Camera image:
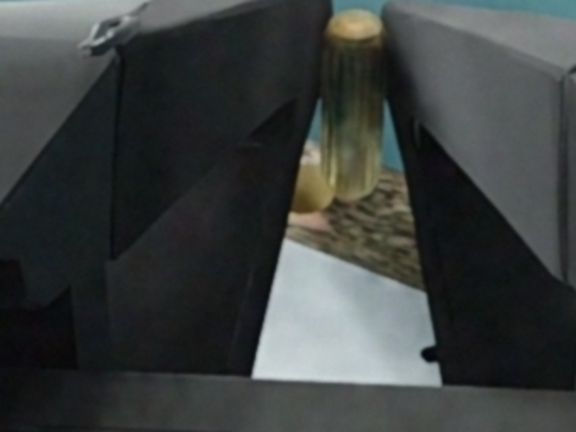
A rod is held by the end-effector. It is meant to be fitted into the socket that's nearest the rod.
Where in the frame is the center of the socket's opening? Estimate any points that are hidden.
(303, 189)
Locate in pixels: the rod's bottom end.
(350, 183)
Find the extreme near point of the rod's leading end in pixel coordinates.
(350, 204)
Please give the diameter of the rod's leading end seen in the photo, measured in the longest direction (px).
56 px
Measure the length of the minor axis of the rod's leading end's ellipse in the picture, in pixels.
40 px
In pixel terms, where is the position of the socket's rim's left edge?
(271, 189)
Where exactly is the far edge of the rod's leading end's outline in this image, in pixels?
(349, 163)
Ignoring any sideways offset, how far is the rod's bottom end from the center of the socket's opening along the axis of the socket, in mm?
1.5 mm
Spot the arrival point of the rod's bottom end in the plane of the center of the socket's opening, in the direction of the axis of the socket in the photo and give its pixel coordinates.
(349, 190)
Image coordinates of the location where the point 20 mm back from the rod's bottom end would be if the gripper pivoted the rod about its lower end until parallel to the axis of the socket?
(351, 68)
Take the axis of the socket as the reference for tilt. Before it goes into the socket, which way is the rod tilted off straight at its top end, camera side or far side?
Far side
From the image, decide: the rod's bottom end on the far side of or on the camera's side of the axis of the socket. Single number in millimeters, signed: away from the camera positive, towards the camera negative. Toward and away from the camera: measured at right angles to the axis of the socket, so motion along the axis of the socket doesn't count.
-0.4
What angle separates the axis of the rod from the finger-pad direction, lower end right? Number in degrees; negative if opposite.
0
